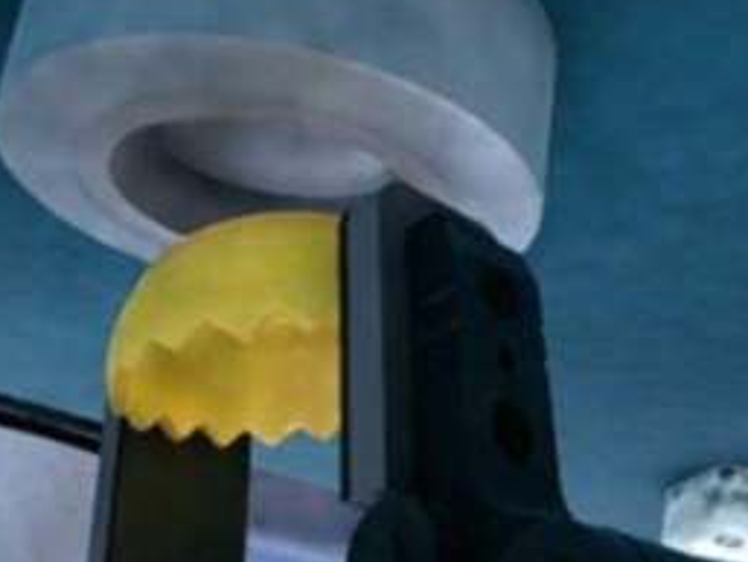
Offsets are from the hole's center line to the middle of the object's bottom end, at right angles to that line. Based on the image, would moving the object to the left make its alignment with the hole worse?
No

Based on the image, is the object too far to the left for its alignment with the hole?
No

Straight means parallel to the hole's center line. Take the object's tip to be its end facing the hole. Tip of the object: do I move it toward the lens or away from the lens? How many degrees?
Toward the lens, 5°

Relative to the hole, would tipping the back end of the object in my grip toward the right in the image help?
No

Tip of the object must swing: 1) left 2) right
2

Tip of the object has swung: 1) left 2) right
1

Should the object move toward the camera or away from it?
away

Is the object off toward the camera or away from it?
toward

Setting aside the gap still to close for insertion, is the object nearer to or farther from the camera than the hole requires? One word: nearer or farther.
nearer
